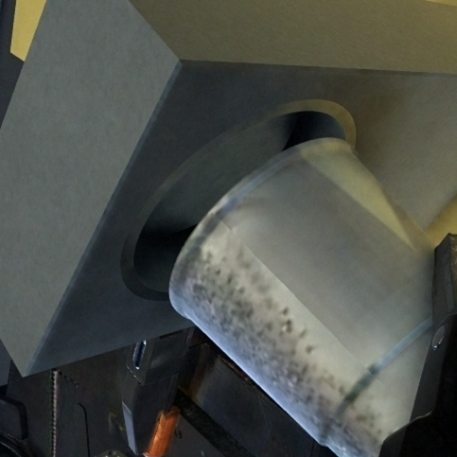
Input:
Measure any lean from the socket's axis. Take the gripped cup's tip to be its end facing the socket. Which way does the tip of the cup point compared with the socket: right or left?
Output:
Left
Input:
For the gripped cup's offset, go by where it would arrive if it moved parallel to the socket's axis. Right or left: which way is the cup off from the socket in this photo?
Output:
It's off to the right.
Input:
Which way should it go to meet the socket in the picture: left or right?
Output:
Left
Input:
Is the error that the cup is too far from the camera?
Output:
Yes
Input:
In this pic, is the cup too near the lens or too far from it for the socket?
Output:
Too far
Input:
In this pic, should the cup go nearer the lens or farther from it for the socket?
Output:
Nearer
